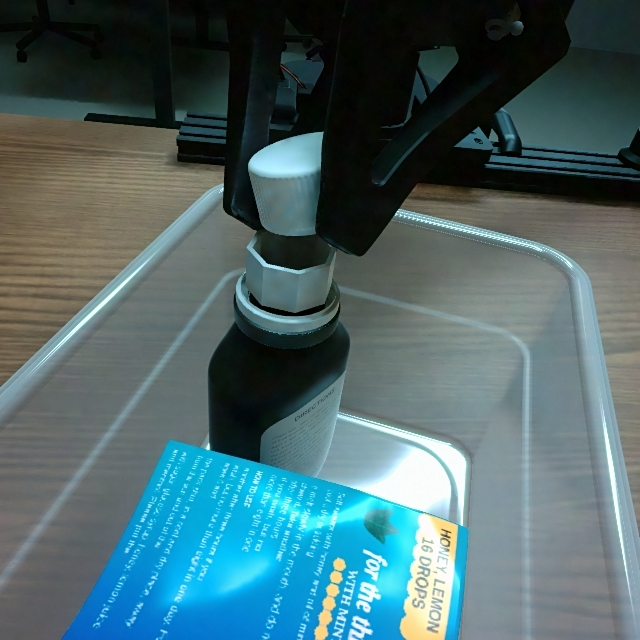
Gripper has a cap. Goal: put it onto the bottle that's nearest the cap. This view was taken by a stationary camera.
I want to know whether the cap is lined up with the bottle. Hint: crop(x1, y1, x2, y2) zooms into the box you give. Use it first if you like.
crop(180, 70, 420, 310)
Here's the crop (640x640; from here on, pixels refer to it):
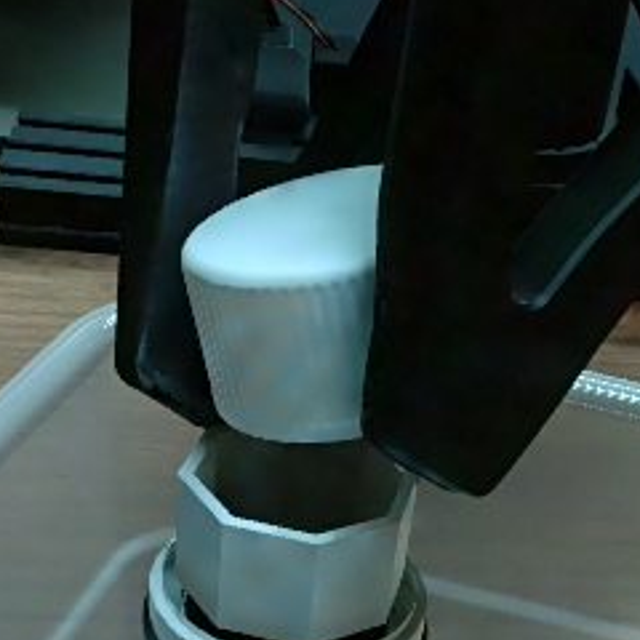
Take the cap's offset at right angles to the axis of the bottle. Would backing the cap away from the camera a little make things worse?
Yes
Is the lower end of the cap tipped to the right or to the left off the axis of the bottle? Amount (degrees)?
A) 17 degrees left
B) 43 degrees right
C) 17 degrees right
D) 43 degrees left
C
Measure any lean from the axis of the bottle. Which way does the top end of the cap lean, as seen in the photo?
Left
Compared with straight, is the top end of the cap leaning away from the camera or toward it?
Away
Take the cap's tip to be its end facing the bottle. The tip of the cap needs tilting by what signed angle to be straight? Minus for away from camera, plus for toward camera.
-4°
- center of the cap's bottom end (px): (361, 371)
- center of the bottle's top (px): (300, 473)
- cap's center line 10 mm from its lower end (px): (341, 275)
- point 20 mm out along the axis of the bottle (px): (317, 288)
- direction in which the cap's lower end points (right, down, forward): [0.18, 0.80, 0.57]
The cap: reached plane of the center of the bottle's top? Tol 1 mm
no
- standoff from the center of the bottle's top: 9.3 mm
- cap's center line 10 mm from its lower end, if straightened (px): (372, 277)
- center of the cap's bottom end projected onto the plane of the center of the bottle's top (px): (351, 452)
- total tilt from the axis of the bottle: 17 degrees
